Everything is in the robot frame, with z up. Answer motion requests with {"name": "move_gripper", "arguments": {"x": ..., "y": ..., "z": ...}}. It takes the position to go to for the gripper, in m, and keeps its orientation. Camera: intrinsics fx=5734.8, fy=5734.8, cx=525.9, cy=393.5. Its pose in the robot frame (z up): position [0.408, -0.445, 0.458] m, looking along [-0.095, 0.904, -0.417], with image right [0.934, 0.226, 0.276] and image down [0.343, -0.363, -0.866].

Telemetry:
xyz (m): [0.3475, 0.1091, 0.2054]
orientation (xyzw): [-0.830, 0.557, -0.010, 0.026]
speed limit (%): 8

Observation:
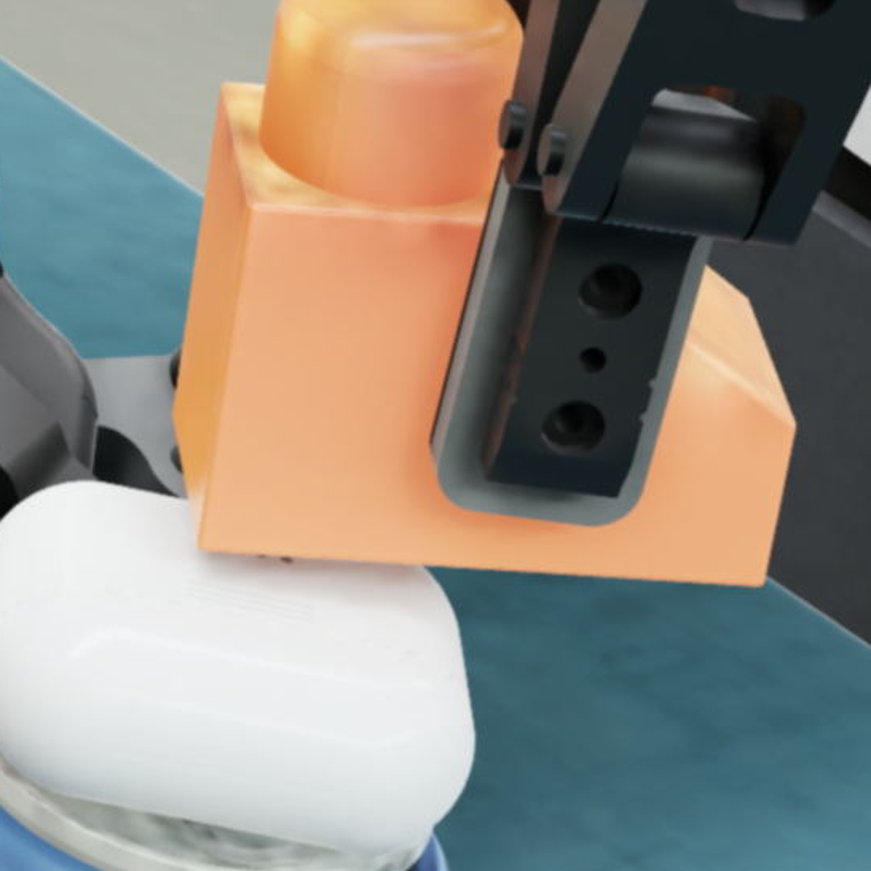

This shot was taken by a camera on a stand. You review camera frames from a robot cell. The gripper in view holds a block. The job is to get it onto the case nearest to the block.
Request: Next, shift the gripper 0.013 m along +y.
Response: {"name": "move_gripper", "arguments": {"x": 0.3475, "y": 0.1221, "z": 0.2054}}
